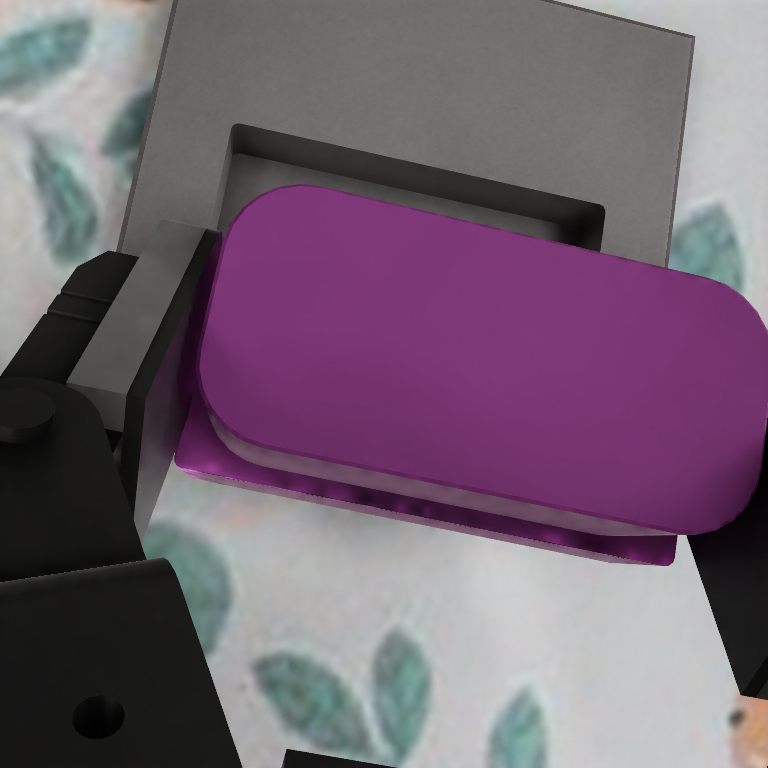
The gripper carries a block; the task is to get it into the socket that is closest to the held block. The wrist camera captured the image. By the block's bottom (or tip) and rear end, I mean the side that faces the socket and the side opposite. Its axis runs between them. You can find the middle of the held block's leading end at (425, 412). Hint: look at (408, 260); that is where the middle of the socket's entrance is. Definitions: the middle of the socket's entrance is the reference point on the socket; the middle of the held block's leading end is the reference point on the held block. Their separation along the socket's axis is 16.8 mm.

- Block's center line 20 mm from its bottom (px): (454, 390)
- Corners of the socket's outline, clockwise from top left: (232, 121), (606, 205), (581, 396), (190, 319)
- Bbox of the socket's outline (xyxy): [190, 121, 606, 396]
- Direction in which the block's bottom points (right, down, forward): [-0.14, 0.17, 0.98]
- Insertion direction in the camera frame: [-0.15, 0.15, 0.98]
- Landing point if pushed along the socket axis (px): (405, 424)

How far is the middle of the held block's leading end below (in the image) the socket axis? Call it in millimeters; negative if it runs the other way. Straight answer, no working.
27.8

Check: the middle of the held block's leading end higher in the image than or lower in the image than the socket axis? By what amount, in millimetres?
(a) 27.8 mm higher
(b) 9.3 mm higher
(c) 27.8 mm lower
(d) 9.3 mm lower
c

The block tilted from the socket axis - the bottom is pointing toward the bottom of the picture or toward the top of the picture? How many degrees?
1 degree down

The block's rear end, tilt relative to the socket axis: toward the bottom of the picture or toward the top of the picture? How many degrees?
1 degree up

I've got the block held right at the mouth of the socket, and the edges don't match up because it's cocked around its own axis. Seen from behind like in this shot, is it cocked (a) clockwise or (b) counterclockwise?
a
